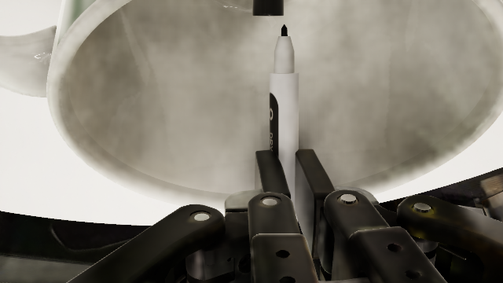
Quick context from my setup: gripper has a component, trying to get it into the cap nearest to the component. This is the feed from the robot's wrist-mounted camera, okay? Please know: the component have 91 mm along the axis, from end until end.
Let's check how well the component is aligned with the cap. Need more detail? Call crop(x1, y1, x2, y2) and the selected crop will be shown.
crop(230, 0, 340, 110)
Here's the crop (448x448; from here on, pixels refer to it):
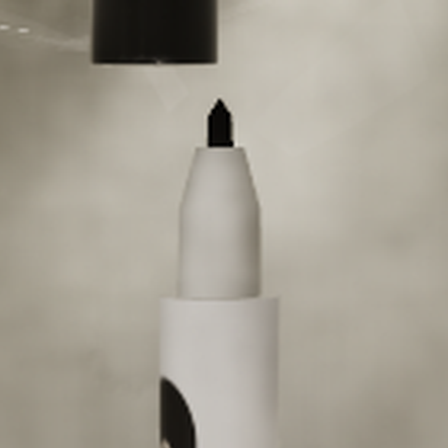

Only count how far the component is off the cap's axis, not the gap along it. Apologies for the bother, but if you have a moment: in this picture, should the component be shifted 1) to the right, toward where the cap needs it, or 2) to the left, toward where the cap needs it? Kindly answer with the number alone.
2

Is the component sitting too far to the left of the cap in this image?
No

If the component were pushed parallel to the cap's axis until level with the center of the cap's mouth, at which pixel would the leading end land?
[220, 65]

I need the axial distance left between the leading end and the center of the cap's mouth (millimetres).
2.5 mm

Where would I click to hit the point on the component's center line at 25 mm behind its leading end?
[219, 403]

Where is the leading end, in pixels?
[220, 96]

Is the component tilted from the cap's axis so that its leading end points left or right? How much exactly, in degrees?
left, 1°

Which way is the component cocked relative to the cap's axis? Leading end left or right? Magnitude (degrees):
left, 1°

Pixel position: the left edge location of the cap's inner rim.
[107, 65]

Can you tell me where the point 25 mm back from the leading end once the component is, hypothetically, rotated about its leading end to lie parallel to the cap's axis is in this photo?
[216, 402]

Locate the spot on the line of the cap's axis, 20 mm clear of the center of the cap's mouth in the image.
[152, 317]

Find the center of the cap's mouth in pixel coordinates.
[154, 64]
